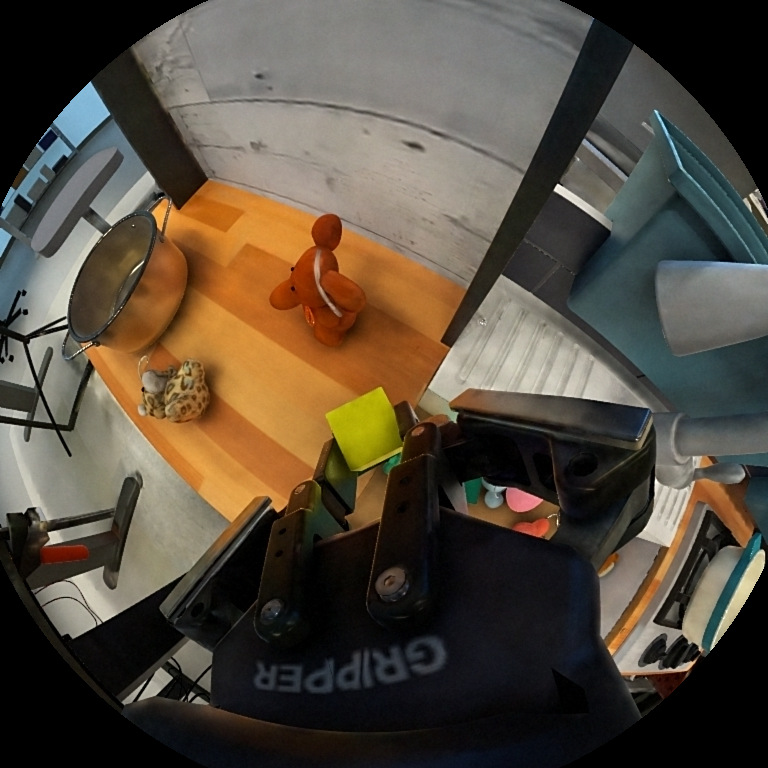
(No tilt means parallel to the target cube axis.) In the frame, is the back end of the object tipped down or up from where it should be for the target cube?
up
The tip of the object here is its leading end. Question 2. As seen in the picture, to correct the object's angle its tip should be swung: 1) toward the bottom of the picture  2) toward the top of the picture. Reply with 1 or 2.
2
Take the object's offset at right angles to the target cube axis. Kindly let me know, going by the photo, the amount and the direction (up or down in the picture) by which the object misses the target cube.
Up, 4 mm
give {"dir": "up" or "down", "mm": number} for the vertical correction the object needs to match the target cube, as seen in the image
{"dir": "down", "mm": 4}
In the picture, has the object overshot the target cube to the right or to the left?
It has overshot to the right.
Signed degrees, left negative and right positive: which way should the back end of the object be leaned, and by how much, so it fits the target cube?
+4°
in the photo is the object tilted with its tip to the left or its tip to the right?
right
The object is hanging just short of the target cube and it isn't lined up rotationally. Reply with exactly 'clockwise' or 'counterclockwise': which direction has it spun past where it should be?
clockwise
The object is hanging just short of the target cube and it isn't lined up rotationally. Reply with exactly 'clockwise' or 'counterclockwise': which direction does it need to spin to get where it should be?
counterclockwise
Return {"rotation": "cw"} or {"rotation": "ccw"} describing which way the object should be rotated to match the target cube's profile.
{"rotation": "ccw"}
